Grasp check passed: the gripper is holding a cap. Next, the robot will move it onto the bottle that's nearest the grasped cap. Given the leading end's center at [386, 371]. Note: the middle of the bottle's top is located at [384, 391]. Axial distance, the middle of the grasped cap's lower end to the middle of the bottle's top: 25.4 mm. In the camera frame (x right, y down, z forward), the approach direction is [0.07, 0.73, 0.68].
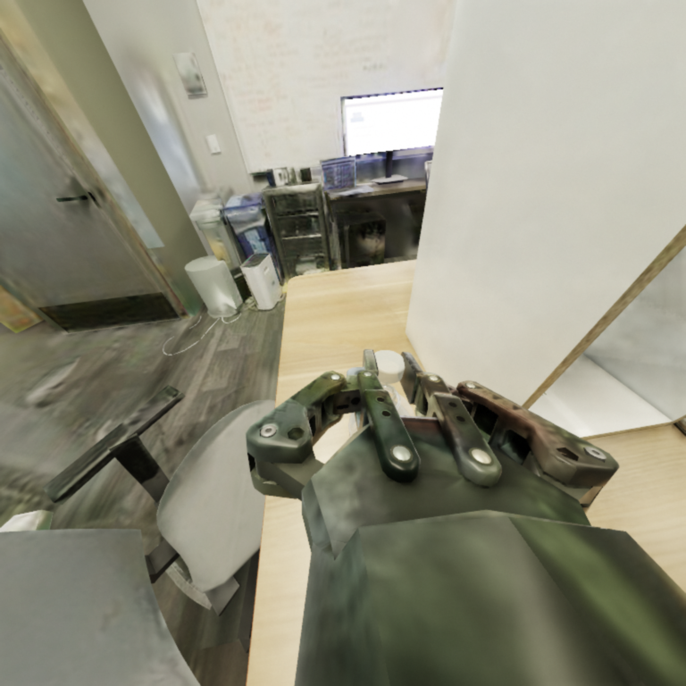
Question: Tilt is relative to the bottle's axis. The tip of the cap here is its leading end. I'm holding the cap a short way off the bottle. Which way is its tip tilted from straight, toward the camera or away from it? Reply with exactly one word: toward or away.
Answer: toward

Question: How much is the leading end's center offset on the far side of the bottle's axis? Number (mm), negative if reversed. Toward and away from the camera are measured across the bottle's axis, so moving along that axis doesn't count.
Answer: +0.8

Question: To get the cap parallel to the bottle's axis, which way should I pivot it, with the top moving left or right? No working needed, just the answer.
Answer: Left
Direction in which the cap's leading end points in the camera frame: [-0.04, 0.78, 0.62]
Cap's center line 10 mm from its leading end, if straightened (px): [387, 362]
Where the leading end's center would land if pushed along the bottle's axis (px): [384, 390]
